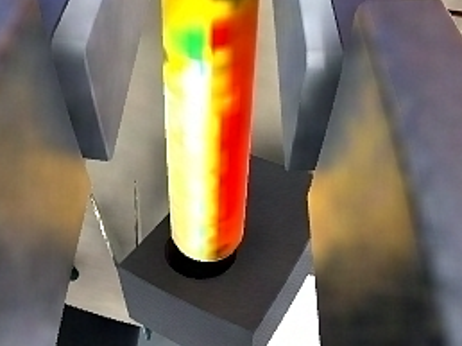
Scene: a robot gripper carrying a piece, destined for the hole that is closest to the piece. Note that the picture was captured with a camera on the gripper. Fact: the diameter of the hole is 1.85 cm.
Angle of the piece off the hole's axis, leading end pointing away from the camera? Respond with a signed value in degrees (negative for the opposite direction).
-1
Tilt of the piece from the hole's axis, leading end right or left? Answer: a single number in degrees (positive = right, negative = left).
-1
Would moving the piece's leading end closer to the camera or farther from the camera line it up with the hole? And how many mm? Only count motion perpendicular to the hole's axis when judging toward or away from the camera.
Farther, 2 mm
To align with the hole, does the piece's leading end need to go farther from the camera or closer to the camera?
Farther
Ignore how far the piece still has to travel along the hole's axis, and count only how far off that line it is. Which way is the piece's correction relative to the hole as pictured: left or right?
Left
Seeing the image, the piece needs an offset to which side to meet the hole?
The left
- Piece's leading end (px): (207, 238)
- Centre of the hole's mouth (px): (200, 251)
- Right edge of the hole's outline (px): (237, 250)
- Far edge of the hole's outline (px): (200, 224)
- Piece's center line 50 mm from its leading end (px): (209, 77)
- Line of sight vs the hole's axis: 35°
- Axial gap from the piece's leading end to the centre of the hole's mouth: 9 mm
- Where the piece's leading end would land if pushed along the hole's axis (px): (207, 257)
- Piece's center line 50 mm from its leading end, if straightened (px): (206, 80)
